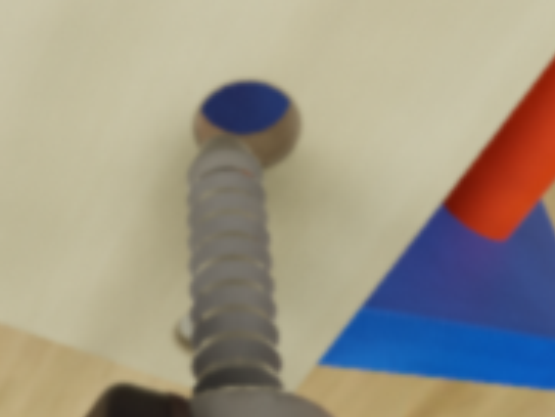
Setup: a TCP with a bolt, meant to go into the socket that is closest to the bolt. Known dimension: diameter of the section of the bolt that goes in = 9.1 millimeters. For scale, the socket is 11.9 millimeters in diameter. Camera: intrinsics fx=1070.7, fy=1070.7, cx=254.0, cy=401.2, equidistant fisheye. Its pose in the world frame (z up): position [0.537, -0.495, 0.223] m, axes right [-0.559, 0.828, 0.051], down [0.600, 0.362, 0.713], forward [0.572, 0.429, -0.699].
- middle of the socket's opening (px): [247, 127]
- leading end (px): [223, 151]
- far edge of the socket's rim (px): [250, 169]
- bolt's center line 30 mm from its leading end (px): [235, 349]
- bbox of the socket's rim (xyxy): [197, 84, 296, 169]
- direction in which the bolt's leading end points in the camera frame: [-0.06, -0.82, 0.57]
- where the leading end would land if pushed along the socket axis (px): [223, 139]
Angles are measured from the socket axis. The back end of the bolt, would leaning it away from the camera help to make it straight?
No
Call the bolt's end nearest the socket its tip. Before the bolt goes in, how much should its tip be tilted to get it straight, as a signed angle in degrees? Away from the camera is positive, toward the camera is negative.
+10°
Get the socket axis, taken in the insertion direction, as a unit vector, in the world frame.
[0.00, 0.00, -1.00]
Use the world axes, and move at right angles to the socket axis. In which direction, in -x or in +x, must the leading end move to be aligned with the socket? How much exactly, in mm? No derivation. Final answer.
-x, 3.1 mm
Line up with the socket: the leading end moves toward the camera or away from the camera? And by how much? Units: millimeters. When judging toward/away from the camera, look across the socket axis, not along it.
toward, 1.5 mm
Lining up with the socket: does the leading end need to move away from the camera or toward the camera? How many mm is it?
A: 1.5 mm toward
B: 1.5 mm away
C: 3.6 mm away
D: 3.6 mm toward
A
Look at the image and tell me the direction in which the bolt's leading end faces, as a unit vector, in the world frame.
[-0.13, -0.10, -0.99]
